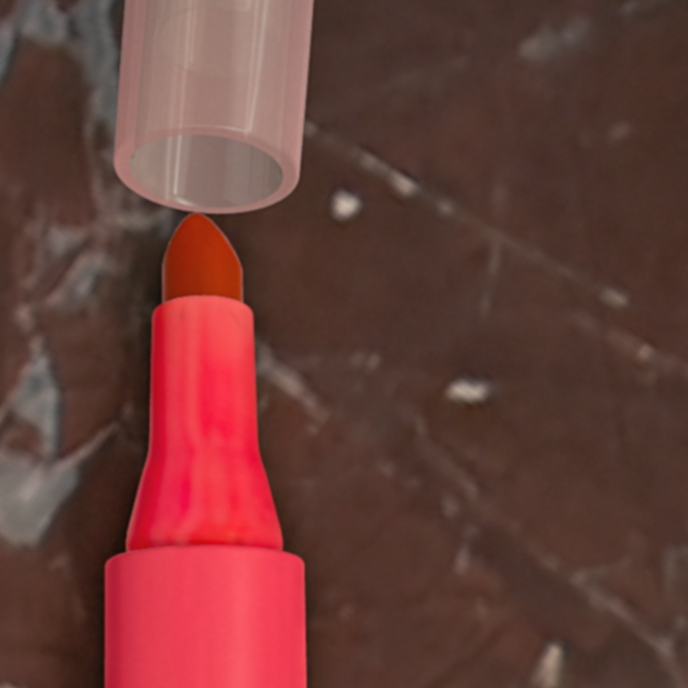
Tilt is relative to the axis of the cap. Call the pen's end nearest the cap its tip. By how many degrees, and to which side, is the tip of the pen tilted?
5° to the left

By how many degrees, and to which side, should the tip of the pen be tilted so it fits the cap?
5° to the right
